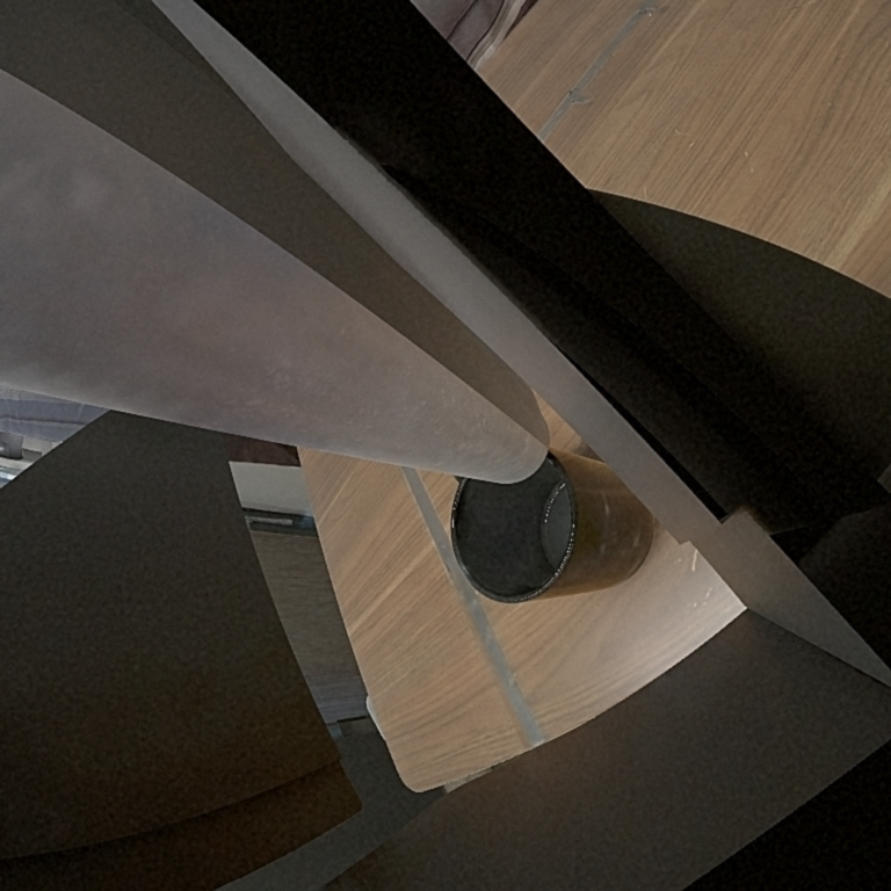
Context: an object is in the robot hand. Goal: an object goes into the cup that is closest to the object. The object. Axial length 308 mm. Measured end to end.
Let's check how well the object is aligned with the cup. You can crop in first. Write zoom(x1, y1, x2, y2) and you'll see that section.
zoom(130, 150, 660, 680)
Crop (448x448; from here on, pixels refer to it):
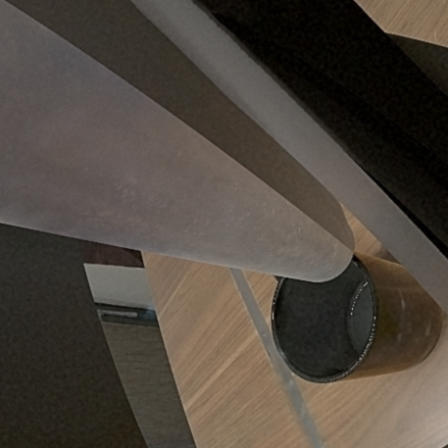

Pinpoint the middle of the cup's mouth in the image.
(317, 313)

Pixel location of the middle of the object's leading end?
(318, 245)

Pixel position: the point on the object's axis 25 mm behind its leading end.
(308, 239)

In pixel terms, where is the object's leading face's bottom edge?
(312, 281)

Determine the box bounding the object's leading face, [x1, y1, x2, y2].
[283, 209, 354, 282]

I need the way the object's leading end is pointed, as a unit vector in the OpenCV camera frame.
[0.36, 0.13, 0.92]

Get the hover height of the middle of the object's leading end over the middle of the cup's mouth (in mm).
14

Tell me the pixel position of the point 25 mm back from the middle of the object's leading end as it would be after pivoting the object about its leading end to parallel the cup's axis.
(290, 237)

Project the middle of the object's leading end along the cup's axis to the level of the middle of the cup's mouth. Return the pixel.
(332, 249)

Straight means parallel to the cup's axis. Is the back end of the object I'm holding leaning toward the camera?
Yes.

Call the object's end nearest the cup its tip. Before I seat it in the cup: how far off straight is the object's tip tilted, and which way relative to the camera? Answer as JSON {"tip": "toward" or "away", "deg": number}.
{"tip": "away", "deg": 27.6}

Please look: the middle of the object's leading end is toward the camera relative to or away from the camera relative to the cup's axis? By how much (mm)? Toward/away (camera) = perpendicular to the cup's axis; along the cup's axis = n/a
4 mm toward

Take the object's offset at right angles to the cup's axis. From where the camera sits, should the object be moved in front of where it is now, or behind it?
behind

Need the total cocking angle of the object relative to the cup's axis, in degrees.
27.6
